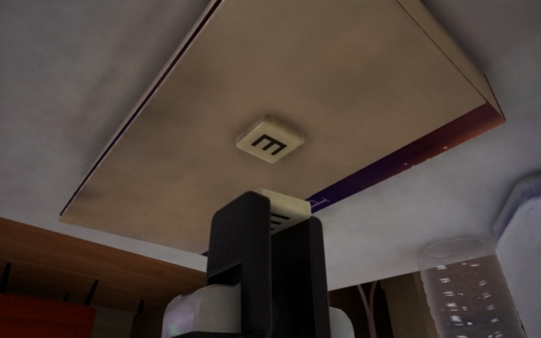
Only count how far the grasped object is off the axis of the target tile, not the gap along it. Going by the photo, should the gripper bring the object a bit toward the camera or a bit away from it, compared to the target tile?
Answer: A bit away from the camera, 3.4 mm.

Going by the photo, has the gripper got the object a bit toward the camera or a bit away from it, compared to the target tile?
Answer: A bit toward the camera, 3.4 mm.

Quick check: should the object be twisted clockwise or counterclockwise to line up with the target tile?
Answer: clockwise

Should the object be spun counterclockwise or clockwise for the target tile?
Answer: Clockwise

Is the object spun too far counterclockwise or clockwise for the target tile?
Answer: Counterclockwise
